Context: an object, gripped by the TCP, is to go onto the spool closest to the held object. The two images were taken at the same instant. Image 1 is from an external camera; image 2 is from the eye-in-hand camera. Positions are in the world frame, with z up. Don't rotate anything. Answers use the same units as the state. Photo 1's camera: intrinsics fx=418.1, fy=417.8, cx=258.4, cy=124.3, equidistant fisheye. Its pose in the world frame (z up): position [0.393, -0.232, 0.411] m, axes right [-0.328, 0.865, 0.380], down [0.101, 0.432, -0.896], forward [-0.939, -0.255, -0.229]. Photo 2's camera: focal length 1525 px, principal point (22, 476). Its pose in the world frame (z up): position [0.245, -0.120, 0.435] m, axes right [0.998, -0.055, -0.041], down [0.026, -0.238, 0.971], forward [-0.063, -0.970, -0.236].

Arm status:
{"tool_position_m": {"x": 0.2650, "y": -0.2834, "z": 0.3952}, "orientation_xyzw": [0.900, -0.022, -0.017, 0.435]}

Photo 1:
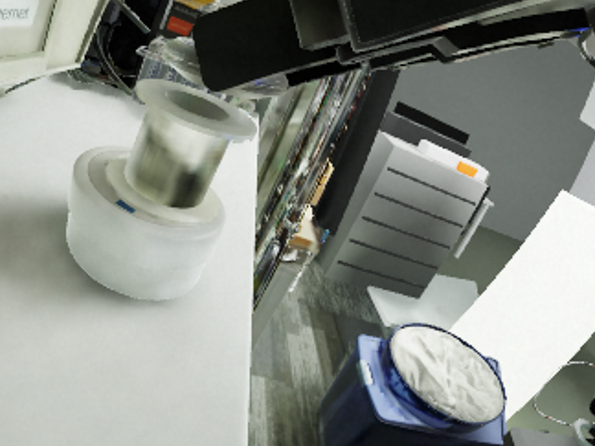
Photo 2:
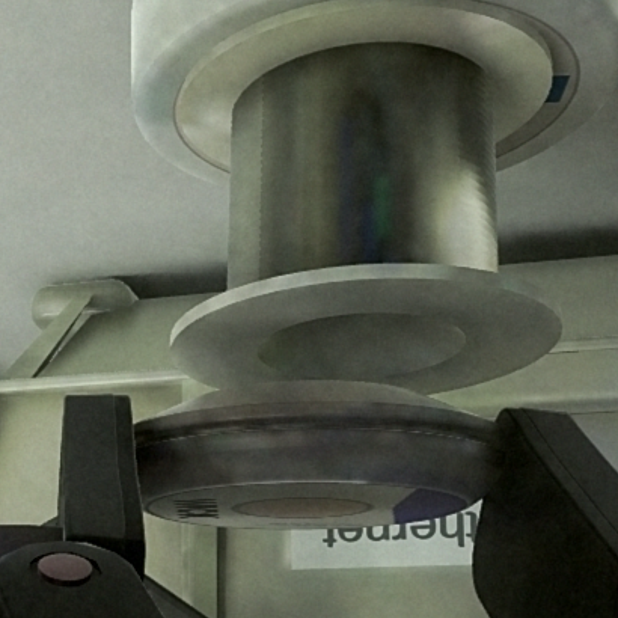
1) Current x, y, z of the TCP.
{"x": 0.2650, "y": -0.2834, "z": 0.3952}
